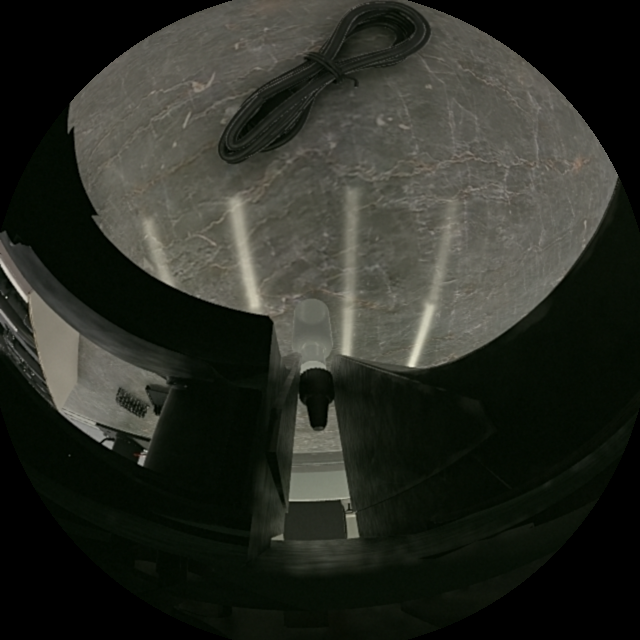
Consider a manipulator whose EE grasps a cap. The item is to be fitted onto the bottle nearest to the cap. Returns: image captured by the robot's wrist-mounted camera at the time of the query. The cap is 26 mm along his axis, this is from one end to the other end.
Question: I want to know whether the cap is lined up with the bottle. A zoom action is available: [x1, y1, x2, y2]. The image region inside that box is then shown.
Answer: [260, 330, 370, 440]
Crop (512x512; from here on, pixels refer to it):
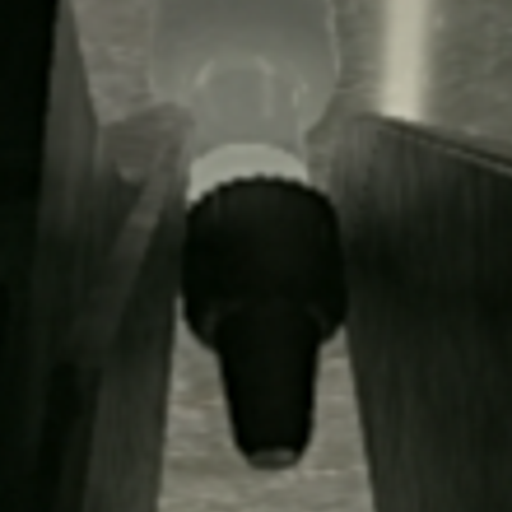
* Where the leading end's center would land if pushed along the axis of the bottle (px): (260,212)
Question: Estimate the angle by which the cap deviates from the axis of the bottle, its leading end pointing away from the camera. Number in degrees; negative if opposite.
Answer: -0.3
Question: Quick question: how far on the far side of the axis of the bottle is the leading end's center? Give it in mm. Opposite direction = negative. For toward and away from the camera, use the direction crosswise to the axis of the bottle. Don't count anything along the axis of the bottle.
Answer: 4.4
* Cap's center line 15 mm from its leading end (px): (268,355)
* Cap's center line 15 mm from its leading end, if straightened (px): (266,355)
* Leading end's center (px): (260,222)
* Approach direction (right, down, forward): [-0.04, -0.61, 0.79]
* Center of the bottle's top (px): (246,184)
